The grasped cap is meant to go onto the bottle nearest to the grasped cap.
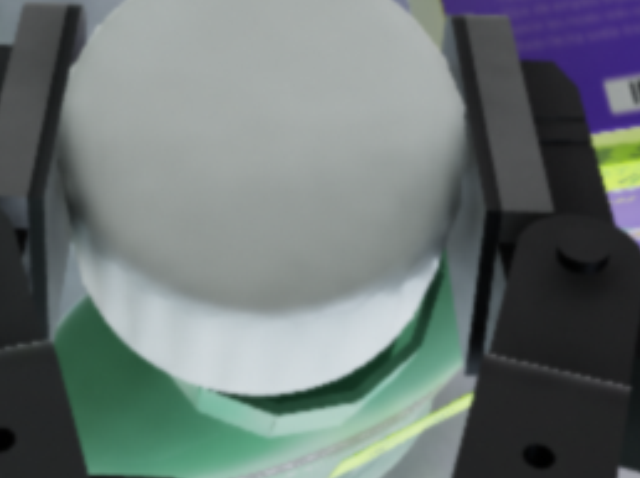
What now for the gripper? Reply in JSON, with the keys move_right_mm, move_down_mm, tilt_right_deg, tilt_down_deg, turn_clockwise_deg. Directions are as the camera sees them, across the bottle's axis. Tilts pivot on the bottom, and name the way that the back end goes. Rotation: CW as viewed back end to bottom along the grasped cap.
{"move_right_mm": 4.3, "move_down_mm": 3.3, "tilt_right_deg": 0, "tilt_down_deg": 5, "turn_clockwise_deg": 0}
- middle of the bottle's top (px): x=289, y=258
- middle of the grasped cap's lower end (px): x=255, y=221
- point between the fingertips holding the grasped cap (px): x=262, y=98
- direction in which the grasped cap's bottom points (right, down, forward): [-0.01, 0.43, 0.90]
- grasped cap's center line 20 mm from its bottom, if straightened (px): x=261, y=183
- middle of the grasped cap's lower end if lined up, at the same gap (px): x=292, y=249
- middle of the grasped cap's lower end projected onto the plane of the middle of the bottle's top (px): x=254, y=230
